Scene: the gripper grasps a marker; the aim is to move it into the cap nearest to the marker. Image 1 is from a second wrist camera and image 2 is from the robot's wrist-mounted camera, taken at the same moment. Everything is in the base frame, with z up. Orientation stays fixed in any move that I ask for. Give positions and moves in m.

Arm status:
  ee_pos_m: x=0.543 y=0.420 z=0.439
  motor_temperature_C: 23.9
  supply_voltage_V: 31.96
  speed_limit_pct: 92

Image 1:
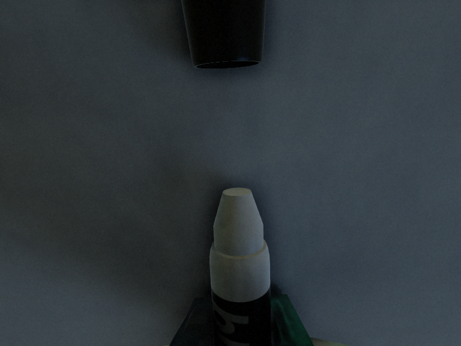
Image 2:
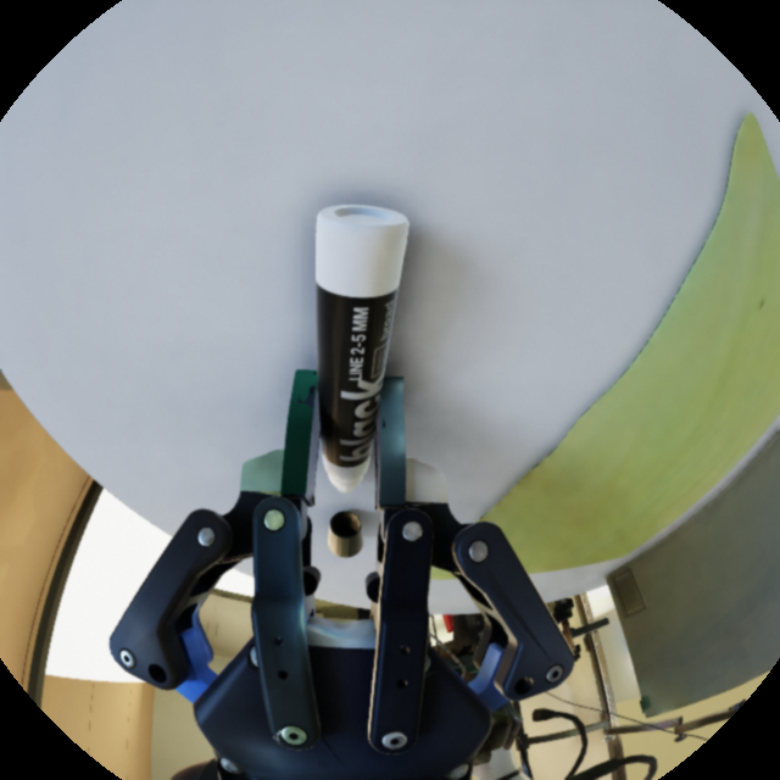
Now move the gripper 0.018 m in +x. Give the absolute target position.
x=0.561 y=0.420 z=0.439
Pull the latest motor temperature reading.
23.9 C
